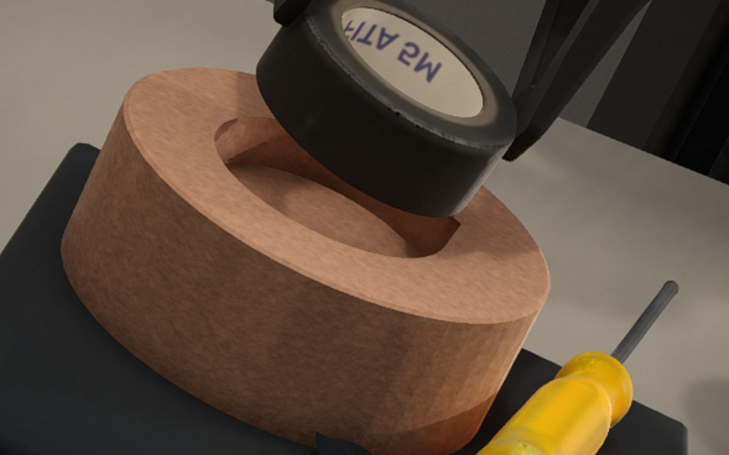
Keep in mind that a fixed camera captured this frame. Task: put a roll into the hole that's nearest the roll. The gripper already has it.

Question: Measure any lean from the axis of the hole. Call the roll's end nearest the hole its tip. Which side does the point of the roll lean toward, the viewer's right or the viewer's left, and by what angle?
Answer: The viewer's left, 8.6°

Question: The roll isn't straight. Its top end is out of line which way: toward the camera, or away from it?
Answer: toward

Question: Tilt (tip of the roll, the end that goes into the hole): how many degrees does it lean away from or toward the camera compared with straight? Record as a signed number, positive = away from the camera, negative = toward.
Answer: 3.3°

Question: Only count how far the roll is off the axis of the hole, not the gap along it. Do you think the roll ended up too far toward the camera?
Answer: No

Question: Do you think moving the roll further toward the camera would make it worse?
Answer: No

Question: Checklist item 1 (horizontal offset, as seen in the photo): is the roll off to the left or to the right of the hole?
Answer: Right

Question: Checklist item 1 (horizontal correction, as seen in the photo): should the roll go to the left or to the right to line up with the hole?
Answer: Left

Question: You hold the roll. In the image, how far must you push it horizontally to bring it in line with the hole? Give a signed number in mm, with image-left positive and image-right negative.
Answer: +1 mm
